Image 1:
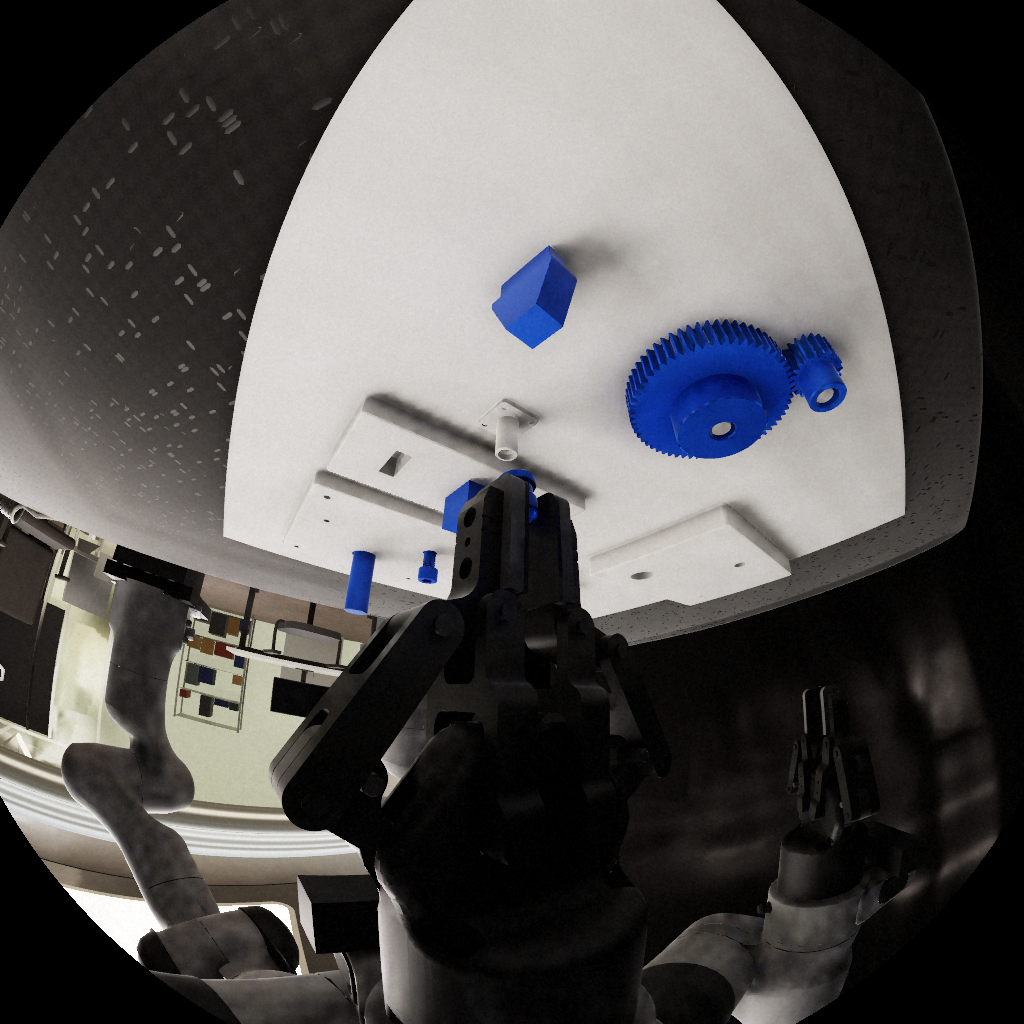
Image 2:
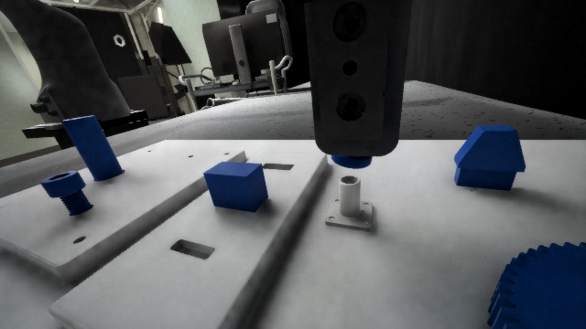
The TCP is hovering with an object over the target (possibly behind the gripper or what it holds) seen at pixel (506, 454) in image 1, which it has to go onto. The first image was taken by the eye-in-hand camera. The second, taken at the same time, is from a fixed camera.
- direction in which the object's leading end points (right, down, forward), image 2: [-0.03, 0.89, 0.46]
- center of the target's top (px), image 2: (349, 179)
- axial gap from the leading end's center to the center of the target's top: 10.1 mm
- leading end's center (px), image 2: (350, 160)
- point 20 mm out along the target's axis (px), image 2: (348, 129)
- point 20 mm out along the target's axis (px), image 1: (504, 503)

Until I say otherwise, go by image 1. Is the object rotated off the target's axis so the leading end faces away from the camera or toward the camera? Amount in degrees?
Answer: 7° away

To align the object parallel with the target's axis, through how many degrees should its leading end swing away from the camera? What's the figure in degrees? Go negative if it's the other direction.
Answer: -7

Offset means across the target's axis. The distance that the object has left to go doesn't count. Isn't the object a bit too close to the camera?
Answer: No

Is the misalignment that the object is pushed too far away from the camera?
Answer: Yes
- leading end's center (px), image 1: (516, 481)
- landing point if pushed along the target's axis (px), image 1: (516, 457)

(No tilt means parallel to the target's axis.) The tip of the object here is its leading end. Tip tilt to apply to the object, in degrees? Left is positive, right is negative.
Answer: -6°
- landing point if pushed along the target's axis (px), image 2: (350, 184)

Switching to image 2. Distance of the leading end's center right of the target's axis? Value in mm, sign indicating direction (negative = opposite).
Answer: 0.5
